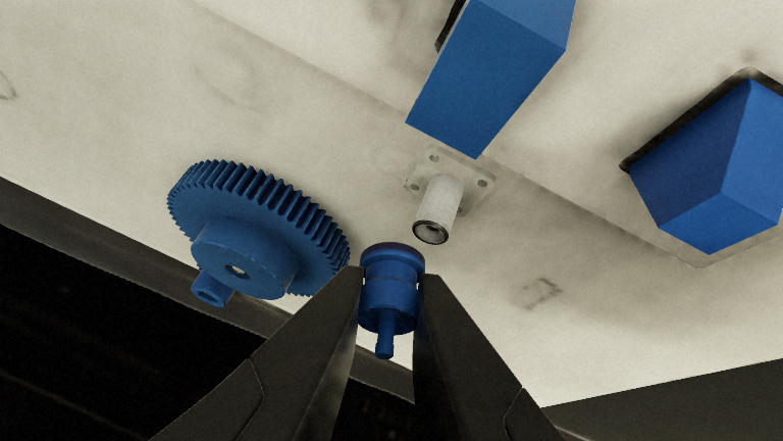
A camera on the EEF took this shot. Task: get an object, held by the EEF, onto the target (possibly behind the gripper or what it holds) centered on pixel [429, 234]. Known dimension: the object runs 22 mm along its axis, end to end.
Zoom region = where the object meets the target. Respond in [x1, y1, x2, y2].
[250, 190, 470, 410]
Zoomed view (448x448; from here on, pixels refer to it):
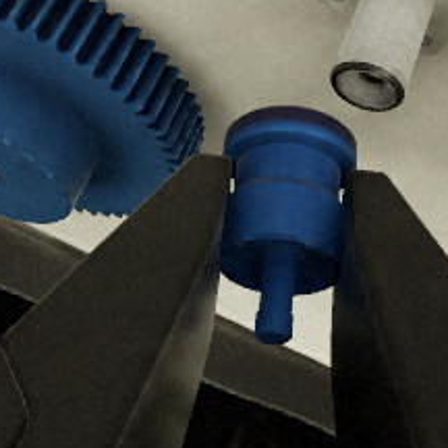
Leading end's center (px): (291, 141)
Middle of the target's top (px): (365, 89)
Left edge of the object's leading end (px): (226, 130)
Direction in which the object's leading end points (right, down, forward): [0.08, -0.78, 0.62]
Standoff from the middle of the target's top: 7 mm
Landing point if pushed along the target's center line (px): (311, 91)
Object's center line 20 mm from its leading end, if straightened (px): (223, 310)
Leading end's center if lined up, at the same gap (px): (346, 142)
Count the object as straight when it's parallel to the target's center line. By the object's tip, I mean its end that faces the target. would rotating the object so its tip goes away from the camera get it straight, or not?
no
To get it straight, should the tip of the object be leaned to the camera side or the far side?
Lean it 5° to the camera side.
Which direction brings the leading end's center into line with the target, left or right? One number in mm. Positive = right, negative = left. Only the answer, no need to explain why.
6
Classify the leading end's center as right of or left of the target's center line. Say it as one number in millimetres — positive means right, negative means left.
-6
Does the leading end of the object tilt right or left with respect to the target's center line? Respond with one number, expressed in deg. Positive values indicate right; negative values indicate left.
-14
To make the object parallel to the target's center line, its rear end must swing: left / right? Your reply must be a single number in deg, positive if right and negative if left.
-14
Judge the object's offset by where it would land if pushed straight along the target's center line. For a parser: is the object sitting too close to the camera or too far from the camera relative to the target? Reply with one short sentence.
It is too far from the camera.
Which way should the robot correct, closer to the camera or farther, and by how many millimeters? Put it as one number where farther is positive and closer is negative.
-4 mm
